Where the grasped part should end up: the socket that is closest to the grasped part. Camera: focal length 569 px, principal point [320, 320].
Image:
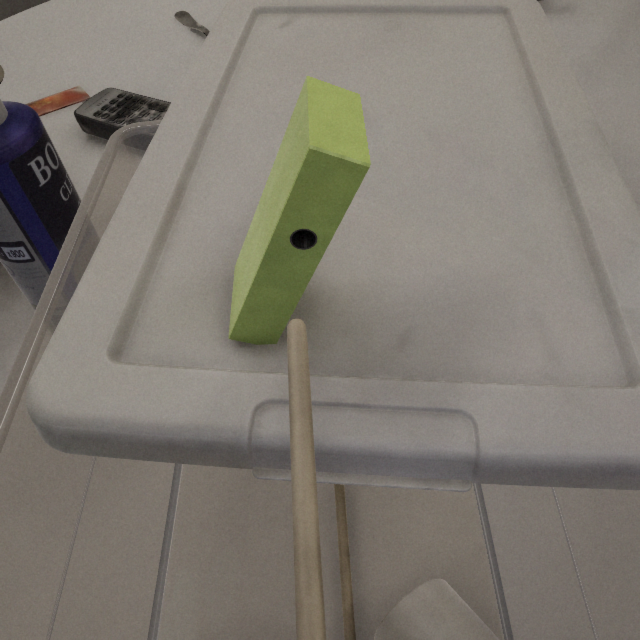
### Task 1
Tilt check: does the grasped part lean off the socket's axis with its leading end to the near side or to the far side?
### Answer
Near side

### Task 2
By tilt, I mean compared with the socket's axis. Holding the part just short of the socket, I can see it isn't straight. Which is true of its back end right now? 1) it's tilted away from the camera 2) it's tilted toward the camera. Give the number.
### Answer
1

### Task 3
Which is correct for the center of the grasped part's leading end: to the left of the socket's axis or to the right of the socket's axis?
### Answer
Left

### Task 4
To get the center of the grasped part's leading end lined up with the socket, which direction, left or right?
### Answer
Right

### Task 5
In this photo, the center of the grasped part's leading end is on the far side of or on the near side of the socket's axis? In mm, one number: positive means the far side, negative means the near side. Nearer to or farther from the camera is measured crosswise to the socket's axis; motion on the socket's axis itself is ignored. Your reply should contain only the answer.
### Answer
0.0
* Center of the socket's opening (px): [303, 239]
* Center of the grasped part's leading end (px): [296, 322]
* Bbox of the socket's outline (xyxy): [291, 230, 315, 248]
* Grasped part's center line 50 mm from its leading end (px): [307, 553]
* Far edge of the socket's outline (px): [303, 248]
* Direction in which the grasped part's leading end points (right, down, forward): [-0.06, -0.80, 0.60]
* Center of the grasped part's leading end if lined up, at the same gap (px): [305, 322]
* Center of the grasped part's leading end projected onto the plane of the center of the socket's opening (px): [295, 239]
